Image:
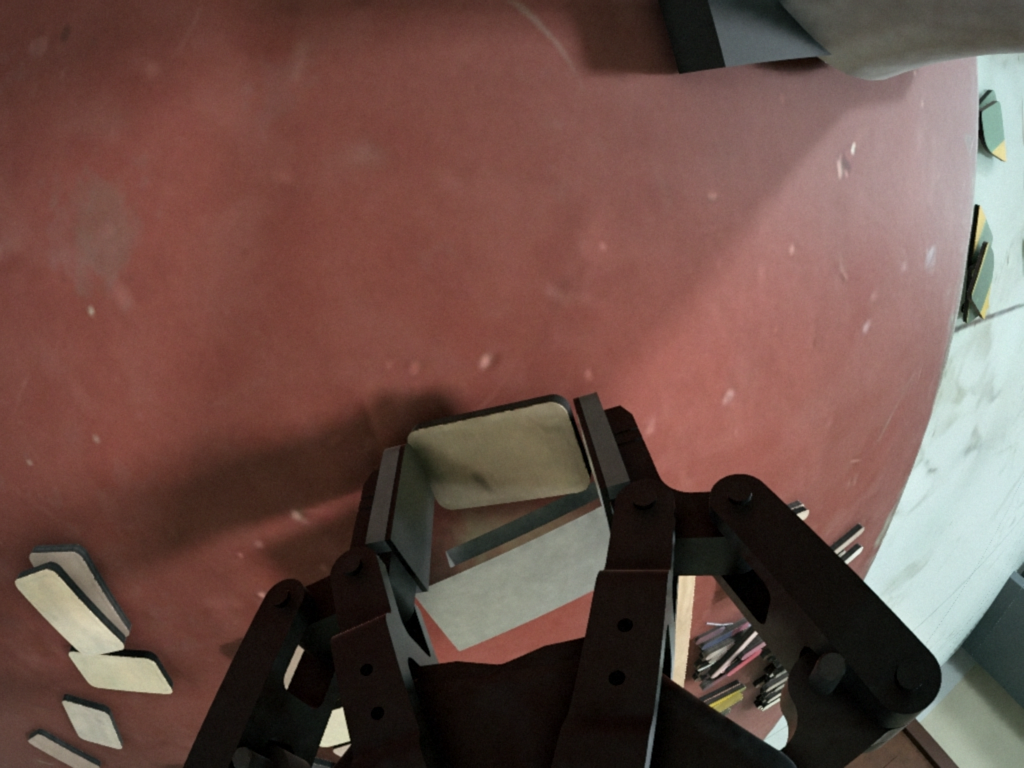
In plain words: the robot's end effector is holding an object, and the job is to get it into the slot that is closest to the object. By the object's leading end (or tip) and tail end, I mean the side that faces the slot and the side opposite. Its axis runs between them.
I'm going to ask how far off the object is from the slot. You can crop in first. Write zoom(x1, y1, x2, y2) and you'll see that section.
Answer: zoom(380, 320, 680, 620)
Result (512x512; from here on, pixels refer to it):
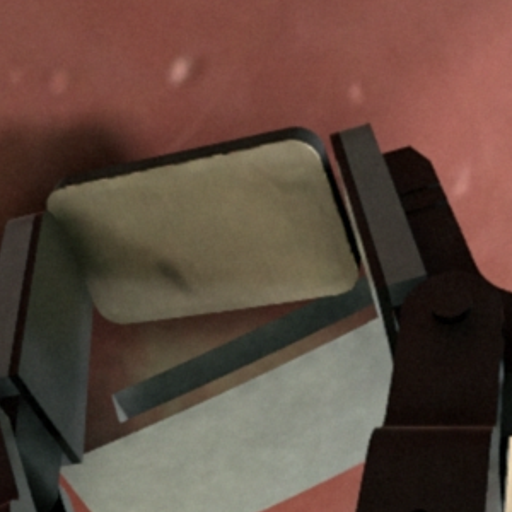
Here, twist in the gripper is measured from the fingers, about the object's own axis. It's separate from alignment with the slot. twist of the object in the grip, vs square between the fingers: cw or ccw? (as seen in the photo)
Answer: cw
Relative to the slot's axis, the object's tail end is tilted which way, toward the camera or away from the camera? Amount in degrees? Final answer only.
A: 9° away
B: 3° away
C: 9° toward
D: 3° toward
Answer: A
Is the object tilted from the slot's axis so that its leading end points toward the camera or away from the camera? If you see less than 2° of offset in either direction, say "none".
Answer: Toward
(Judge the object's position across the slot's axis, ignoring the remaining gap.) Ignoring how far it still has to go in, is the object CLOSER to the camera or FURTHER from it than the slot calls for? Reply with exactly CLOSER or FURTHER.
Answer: FURTHER
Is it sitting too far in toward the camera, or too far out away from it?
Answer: Too far out away from it
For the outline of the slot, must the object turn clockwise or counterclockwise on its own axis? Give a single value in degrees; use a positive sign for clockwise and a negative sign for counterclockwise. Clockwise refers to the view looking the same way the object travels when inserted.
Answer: -29
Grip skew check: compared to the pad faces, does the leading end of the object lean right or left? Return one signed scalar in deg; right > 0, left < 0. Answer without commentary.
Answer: 3
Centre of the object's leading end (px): [230, 302]
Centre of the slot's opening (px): [250, 347]
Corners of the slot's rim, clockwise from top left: [111, 394], [373, 271], [391, 294], [120, 422]
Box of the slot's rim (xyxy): [111, 271, 391, 422]
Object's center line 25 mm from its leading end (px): [177, 178]
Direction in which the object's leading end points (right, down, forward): [0.34, 0.88, 0.35]
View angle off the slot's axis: 45°
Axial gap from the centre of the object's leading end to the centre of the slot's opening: 4.8 mm
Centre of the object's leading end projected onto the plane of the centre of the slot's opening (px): [238, 320]
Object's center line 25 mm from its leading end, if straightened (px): [181, 190]
